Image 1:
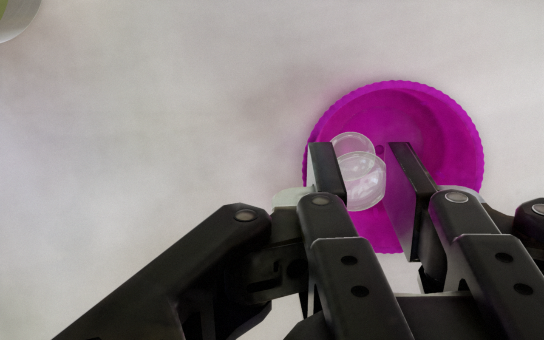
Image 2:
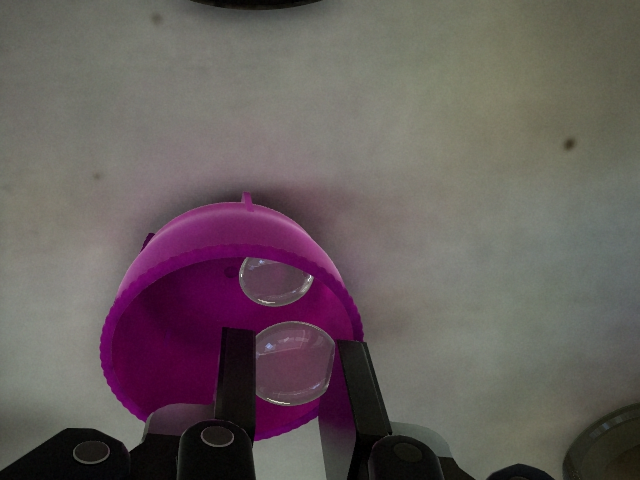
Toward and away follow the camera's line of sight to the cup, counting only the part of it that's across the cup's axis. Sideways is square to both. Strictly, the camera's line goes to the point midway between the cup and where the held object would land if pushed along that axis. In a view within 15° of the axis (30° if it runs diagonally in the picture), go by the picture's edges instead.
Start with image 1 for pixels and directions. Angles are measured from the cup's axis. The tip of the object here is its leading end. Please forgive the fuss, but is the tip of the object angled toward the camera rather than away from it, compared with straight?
Yes

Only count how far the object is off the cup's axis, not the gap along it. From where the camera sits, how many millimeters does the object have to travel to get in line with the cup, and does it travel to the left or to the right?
12 mm, to the right

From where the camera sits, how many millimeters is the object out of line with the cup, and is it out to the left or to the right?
12 mm, to the left

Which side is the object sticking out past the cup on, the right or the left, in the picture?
left
